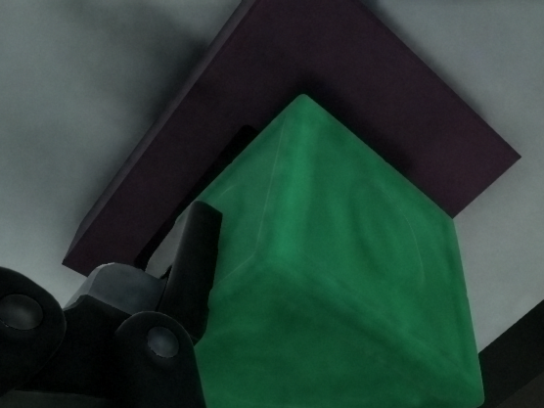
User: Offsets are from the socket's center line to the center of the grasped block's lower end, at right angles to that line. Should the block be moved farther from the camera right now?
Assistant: Yes
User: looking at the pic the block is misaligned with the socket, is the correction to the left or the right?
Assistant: to the left
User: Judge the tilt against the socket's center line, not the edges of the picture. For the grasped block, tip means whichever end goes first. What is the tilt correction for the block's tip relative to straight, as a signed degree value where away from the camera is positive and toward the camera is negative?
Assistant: +8°
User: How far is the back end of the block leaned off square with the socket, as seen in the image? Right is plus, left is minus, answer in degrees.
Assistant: -12°
